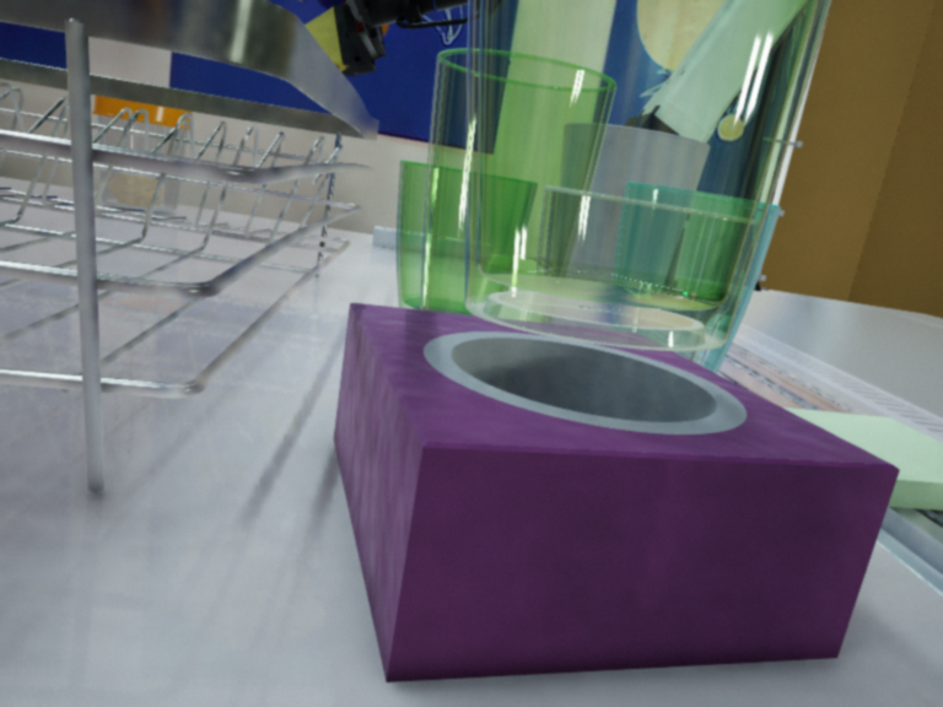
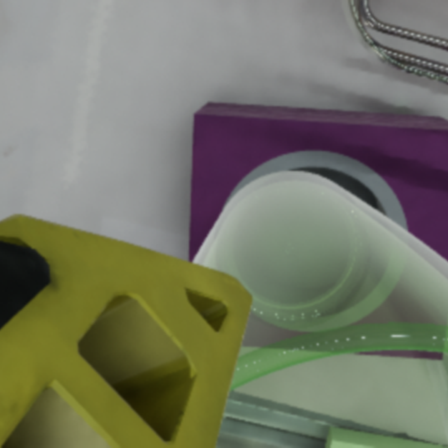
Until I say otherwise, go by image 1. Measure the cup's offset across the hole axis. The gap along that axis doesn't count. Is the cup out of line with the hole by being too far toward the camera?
Yes

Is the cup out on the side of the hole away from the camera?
No

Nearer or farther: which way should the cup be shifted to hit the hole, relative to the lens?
Farther

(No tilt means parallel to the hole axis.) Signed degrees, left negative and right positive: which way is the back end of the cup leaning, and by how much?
-2.8°

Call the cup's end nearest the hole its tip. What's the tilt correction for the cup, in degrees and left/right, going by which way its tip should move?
2.8° left

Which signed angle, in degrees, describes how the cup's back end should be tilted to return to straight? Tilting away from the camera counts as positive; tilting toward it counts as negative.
-1.9°

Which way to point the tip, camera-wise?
Away from the camera.

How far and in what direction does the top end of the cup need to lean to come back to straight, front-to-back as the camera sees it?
1.9° toward the camera
